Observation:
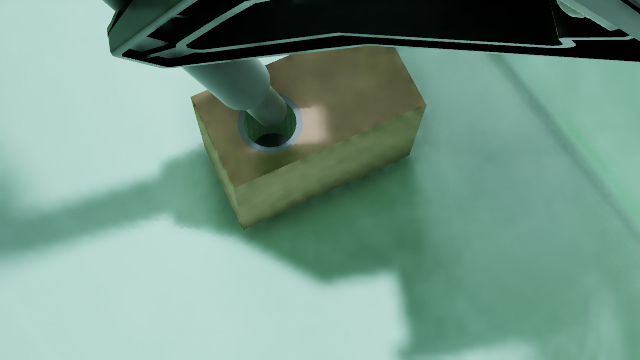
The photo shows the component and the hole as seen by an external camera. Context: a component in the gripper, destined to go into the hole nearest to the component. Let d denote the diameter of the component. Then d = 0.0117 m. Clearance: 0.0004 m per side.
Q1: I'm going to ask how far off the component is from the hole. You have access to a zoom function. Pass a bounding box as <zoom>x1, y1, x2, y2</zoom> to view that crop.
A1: <zoom>200, 30, 350, 180</zoom>
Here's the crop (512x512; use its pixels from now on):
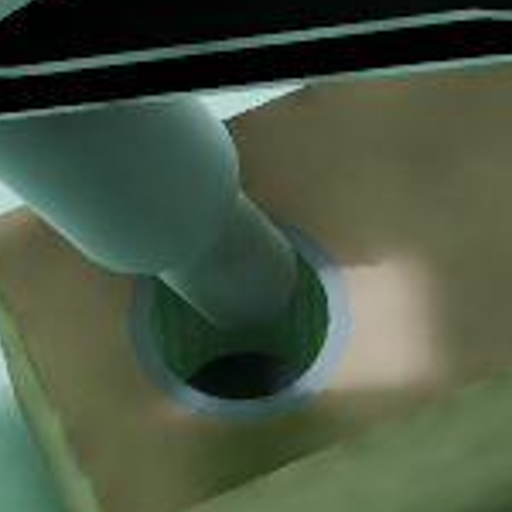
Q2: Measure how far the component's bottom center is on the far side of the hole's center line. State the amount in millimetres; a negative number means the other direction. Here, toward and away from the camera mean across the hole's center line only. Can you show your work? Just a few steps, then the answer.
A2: Bottom at [245, 278], hole at [239, 316]
Gap along the axis ≈ 3.3 mm
Pushed straight in, it lands at [246, 295]
Its miss has a component of 19.4 px to the far side
Scale that way ≈ 13.32 px/mm
Offset = 19.4 / 13.32 = 1.5 mm
So: +1.5
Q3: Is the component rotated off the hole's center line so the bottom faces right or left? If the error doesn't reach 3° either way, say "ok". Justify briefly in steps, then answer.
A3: Bottom at [245, 278]
20 mm back along its center line: [163, 197]
If it were straight, that would be at [237, 158]
The difference has a component of 76.5 px left
At about 15.9 px/mm, that's 76.5 / 15.9 = 4.8 mm
Its upper end leans asin(4.8 / 20) = 14° that way, so its bottom points right
So: right
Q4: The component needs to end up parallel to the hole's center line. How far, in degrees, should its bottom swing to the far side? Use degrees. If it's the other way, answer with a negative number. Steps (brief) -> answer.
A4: Bottom at [245, 278]
20 mm back along its center line: [163, 197]
If it were straight, that would be at [237, 158]
The difference has a component of 29.2 px to the near side
At about 14.59 px/mm, that's 29.2 / 14.59 = 2.0 mm
Its upper end leans asin(2.0 / 20) = 6° that way, so its bottom points to the far side
So: -6
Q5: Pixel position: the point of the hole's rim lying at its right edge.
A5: [329, 309]
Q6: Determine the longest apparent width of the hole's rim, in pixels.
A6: 181
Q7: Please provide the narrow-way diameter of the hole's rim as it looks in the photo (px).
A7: 166
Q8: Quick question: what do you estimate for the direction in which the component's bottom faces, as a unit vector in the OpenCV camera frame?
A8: [0.21, 0.18, 0.96]
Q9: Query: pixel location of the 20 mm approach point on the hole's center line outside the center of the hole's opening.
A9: [230, 201]
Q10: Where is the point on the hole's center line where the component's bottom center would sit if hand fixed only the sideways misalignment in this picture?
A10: [238, 298]
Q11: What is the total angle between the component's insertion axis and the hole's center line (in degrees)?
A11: 15
